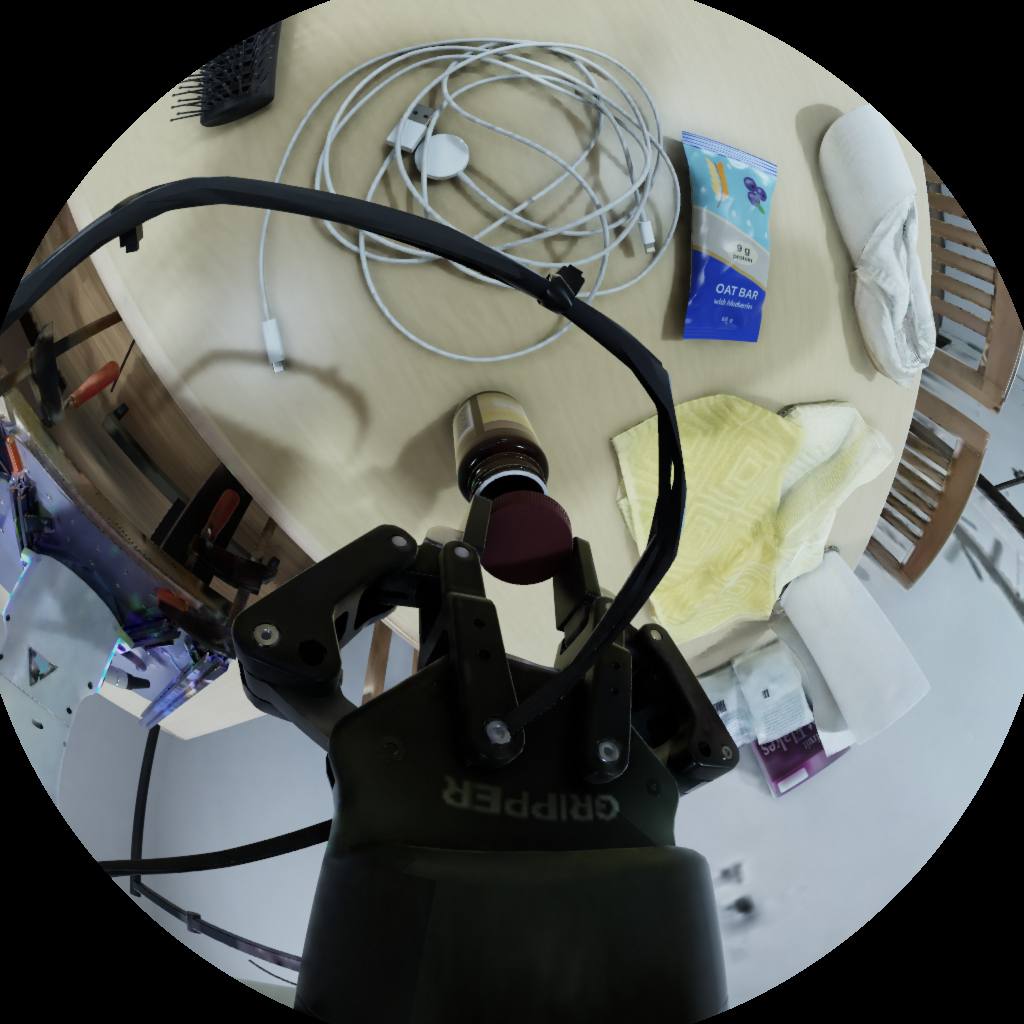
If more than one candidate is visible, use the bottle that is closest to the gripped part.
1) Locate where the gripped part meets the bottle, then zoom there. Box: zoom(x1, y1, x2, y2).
zoom(430, 410, 610, 590)
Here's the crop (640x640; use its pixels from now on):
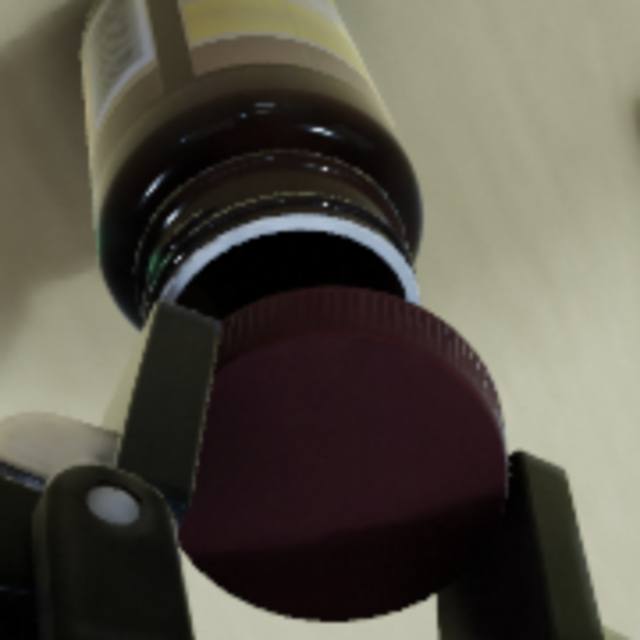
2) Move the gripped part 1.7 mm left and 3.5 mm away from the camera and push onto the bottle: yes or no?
No. That move goes the wrong way. Tilt the gripped part's back end 8.6 degrees right and 12.3 degrees away from the camera, pivoting on its leading end. Move the gripped part 1.7 mm left and 3.5 mm toward the camera. Then push it straight on.
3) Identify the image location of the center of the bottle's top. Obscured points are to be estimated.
(289, 333)
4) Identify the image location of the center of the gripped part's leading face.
(332, 439)
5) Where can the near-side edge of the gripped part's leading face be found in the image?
(296, 288)
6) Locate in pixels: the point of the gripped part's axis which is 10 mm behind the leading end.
(332, 486)
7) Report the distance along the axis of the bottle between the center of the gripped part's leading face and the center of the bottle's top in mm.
17.4 mm
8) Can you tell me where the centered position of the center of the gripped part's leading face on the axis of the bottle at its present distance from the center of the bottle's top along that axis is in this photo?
(313, 422)
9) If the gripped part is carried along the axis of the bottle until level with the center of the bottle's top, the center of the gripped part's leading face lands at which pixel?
(306, 349)
